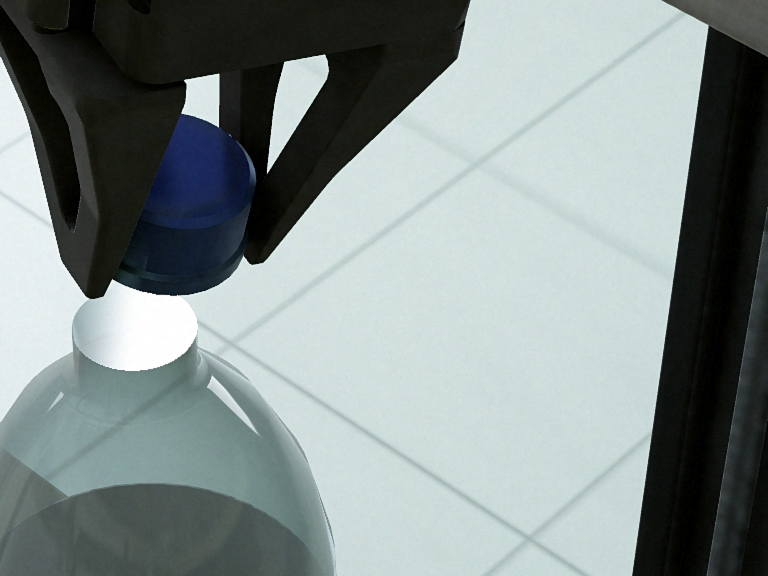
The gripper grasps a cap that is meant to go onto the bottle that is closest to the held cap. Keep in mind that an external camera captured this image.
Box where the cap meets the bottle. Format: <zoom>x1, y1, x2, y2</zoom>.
<zoom>0, 100, 370, 470</zoom>
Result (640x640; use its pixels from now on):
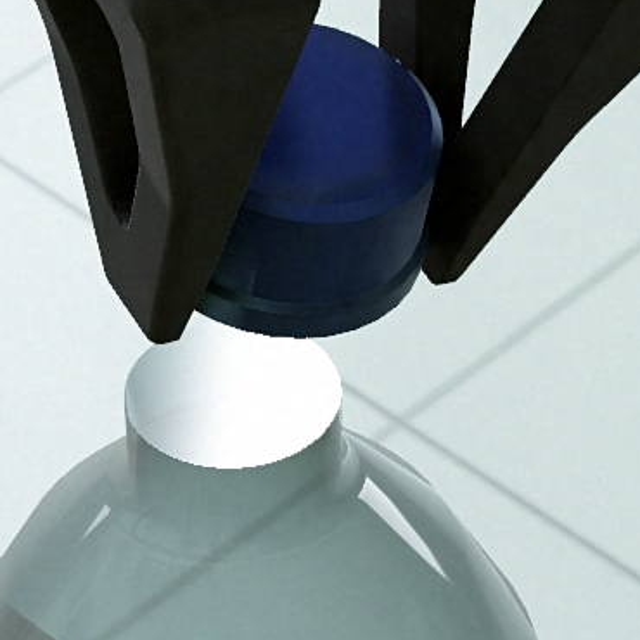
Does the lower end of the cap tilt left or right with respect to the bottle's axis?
Left
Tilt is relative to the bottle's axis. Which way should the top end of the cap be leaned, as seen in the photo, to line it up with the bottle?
Left
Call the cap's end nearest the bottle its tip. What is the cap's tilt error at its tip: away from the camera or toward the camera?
The tip is off by 4° away from the camera.
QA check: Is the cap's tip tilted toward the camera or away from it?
The tip is tilted 4° away from the camera.
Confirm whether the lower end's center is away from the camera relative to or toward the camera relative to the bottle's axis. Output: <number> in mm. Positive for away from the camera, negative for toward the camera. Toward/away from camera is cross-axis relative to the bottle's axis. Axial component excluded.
10
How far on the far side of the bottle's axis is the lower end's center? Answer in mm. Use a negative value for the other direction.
10
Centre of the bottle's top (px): x=232, y=392
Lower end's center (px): x=277, y=229
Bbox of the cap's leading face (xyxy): [129, 125, 424, 338]
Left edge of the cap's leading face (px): x=129, y=216
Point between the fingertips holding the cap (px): x=283, y=283
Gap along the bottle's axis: 17 mm
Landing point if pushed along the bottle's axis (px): x=280, y=331
